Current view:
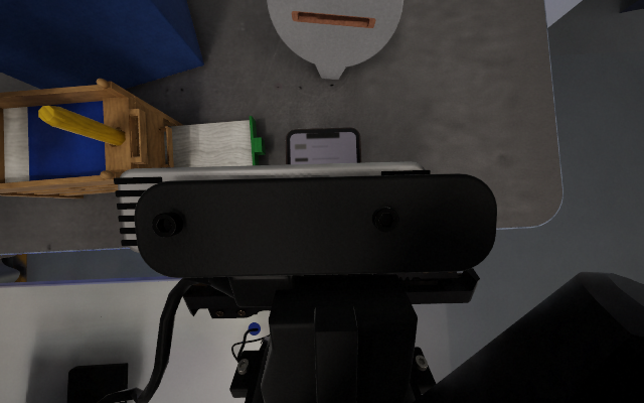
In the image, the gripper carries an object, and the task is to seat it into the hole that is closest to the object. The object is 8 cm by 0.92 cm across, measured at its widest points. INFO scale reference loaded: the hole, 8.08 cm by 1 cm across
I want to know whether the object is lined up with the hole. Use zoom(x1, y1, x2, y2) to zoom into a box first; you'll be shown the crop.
zoom(190, 0, 450, 260)
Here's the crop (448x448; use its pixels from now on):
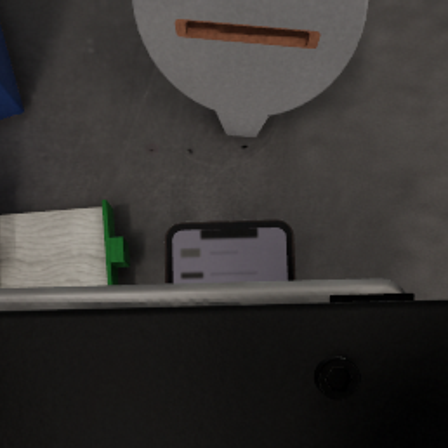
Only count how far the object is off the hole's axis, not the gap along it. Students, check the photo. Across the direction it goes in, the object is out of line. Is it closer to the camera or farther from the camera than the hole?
Closer
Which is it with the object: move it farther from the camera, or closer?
Move it farther from the camera, 4.6 mm.
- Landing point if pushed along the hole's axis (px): (246,26)
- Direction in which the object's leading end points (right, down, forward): [-0.03, -1.00, 0.05]
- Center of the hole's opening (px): (247,34)
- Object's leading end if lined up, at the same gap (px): (229,225)
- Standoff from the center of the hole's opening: 127.4 mm
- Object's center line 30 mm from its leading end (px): (229,270)
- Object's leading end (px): (228,222)
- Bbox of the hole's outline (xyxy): [186, 21, 309, 46]
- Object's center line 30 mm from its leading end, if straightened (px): (224,270)
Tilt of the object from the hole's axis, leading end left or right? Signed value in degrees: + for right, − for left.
-7
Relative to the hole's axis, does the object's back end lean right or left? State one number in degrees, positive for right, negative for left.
+7
